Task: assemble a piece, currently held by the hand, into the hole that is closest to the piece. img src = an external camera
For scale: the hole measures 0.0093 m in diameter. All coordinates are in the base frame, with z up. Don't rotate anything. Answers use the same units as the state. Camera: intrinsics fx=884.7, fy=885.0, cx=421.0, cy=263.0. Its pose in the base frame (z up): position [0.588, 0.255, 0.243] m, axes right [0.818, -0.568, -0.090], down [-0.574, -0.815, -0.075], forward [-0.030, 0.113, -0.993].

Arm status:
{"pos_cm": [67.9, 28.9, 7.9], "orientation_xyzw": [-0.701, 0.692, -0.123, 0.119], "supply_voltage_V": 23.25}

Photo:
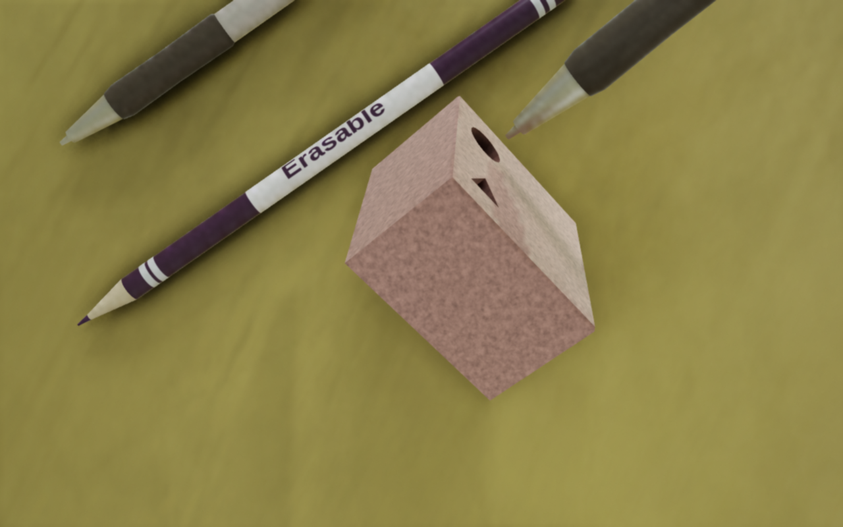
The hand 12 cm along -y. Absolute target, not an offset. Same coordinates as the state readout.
[67.9, 16.9, 7.9]

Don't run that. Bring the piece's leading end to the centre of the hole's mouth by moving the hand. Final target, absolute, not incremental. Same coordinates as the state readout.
[67.5, 29.1, 7.7]
